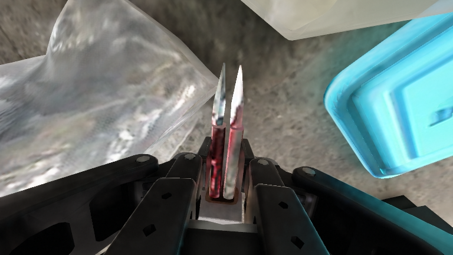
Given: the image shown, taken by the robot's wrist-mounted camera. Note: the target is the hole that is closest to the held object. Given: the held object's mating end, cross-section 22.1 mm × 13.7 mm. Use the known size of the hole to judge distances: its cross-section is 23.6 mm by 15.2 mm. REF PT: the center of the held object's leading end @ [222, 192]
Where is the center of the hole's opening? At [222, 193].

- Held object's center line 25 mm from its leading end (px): [224, 169]
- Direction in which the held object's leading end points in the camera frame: [-0.09, 0.93, 0.35]
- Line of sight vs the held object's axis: 44.0°
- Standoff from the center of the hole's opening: 1.9 mm
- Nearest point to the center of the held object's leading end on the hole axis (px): [222, 192]
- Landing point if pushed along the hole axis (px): [222, 193]
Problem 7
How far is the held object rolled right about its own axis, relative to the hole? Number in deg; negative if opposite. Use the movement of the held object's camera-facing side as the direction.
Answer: 4.7
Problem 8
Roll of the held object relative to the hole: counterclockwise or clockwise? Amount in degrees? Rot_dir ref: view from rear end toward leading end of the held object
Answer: 4.7° counterclockwise
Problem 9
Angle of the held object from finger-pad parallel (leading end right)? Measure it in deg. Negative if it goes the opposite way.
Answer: -0.4
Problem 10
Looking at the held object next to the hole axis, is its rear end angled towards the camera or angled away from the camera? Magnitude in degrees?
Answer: 5.6° away
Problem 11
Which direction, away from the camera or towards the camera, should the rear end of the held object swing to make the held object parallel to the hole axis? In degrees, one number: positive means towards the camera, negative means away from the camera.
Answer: 5.6
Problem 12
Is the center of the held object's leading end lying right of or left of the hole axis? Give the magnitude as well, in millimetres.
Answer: 0.3 mm left
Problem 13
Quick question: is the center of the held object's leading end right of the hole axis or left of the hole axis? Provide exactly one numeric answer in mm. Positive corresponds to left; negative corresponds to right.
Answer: 0.3
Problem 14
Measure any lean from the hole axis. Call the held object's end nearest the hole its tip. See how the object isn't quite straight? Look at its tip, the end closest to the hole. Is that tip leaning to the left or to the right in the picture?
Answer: Left
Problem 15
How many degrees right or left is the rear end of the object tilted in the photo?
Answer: 3.9° right.
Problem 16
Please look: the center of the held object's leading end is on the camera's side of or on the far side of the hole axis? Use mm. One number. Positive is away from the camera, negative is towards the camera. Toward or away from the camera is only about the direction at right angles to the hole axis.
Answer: 0.1
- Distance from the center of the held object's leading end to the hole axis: 0.3 mm
